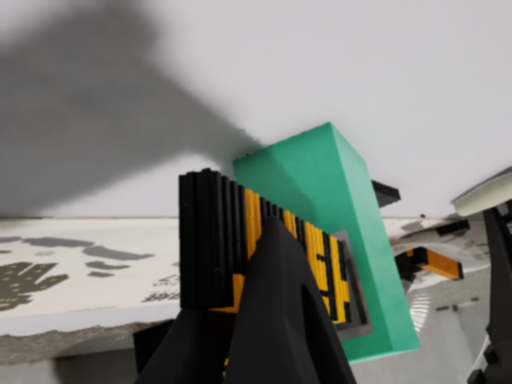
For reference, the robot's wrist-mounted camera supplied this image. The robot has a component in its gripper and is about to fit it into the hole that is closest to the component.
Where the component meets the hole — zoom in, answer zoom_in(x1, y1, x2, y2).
zoom_in(210, 184, 410, 384)
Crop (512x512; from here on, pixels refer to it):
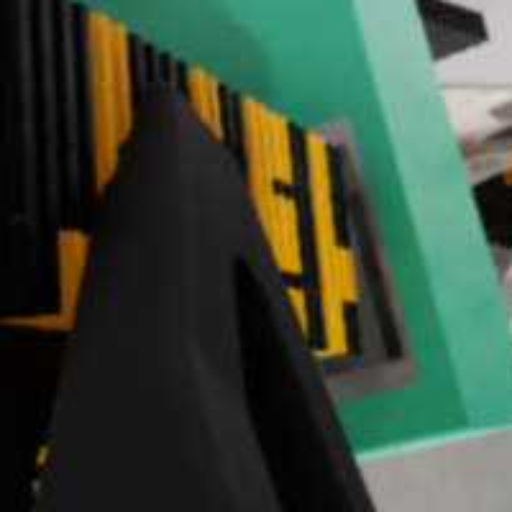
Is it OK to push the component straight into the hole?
No. Twist the component 9° anticlockwise, as seen from its back end. Then guide it straight in.
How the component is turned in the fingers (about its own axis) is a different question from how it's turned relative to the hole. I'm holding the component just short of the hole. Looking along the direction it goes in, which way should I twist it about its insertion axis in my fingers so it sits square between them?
Counterclockwise
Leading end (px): [325, 254]
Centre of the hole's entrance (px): [336, 257]
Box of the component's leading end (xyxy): [287, 151, 365, 361]
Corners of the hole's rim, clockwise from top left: [272, 164], [346, 141], [404, 358], [325, 377]
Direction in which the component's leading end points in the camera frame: [0.44, 0.25, 0.86]
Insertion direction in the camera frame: [0.43, 0.24, 0.87]
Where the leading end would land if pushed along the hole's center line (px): [335, 257]
